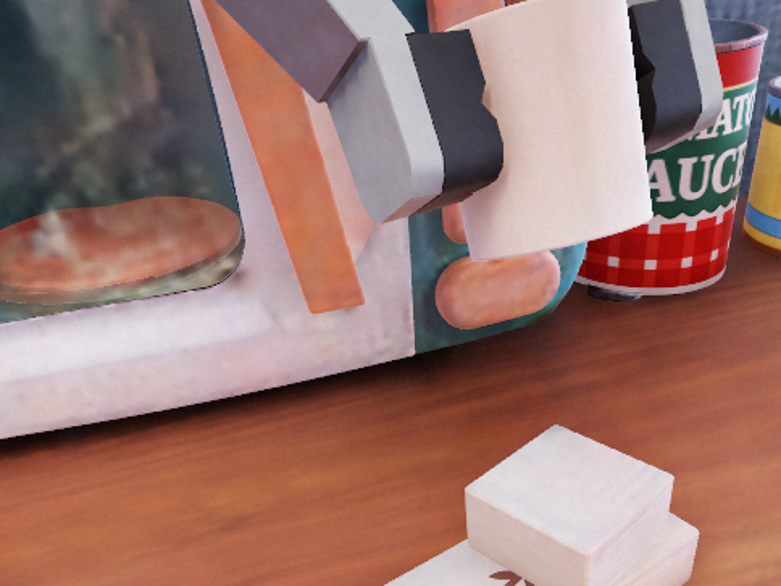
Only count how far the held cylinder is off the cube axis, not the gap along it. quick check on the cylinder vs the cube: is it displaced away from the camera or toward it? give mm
away from the camera, 3.3 mm
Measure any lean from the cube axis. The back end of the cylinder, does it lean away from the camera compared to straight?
Yes
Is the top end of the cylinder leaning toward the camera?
No
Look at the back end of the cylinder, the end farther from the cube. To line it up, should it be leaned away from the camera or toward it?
Toward it
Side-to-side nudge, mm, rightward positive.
3.4 mm
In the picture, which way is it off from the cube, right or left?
left
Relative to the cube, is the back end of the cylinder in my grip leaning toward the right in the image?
No
